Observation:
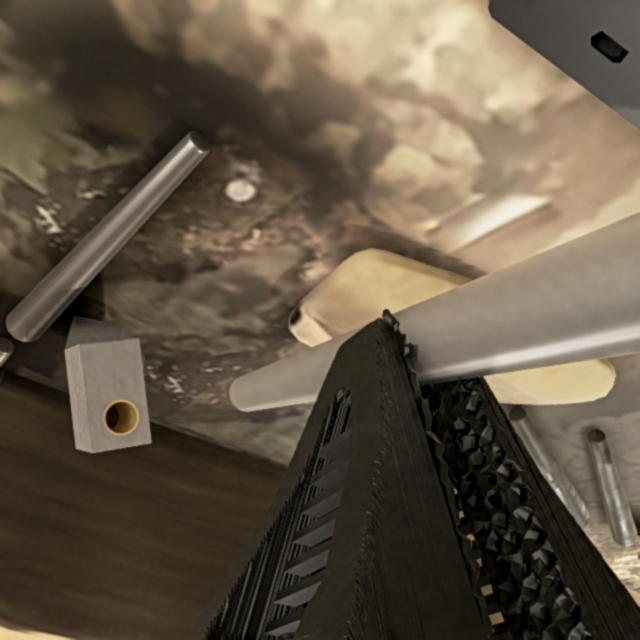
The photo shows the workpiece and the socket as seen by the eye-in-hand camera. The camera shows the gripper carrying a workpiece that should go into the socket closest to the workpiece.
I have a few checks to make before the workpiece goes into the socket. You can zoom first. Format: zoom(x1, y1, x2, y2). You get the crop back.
zoom(60, 260, 320, 520)
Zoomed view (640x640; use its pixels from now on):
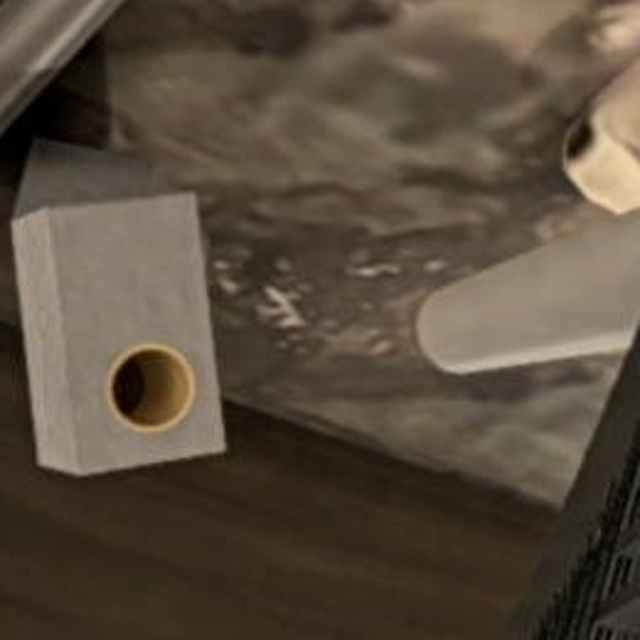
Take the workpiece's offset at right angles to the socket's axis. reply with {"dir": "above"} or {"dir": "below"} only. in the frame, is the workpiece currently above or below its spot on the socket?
{"dir": "above"}
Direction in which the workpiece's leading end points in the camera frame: [-0.46, 0.19, 0.87]
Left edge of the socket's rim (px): (111, 388)
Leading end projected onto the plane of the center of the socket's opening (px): (175, 342)
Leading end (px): (455, 329)
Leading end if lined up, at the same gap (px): (420, 401)
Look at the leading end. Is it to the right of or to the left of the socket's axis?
Right
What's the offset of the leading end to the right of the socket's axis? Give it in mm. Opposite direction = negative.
4.3
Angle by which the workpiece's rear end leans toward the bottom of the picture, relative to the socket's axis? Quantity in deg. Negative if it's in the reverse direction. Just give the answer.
-5.0
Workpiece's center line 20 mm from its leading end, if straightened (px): (521, 326)
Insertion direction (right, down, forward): [-0.45, 0.10, 0.89]
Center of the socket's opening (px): (150, 387)
